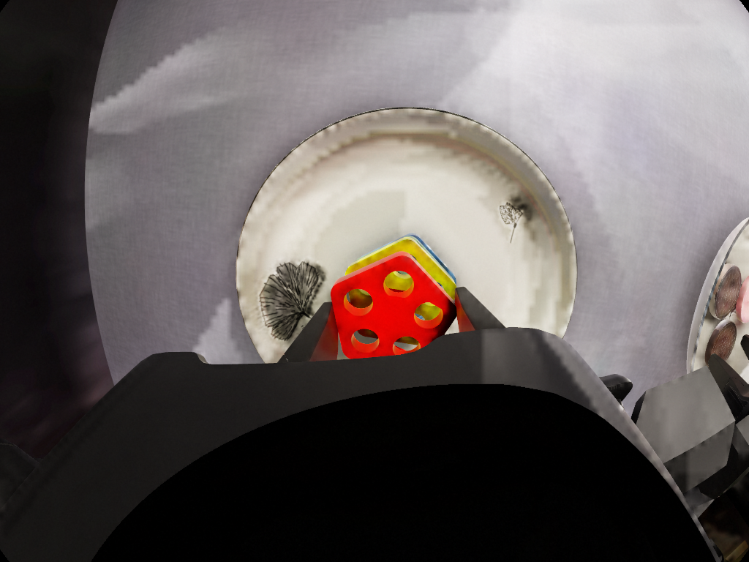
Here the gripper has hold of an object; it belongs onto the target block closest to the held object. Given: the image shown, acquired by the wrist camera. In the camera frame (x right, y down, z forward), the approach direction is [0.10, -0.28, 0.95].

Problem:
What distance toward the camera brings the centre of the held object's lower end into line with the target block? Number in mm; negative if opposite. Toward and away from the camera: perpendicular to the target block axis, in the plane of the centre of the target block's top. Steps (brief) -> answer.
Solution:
Leading end at (391, 311), target block at (399, 297)
Gap along the axis ≈ 11.9 mm
Pushed straight on, it lands at (392, 302)
Its miss has a component of 5.5 px away from the camera
Scale that way ≈ 1.98 px/mm
Offset = 5.5 / 1.98 = 2.8 mm
=> 2.8
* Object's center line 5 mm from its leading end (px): (391, 316)
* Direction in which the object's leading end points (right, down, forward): [0.06, -0.34, 0.94]
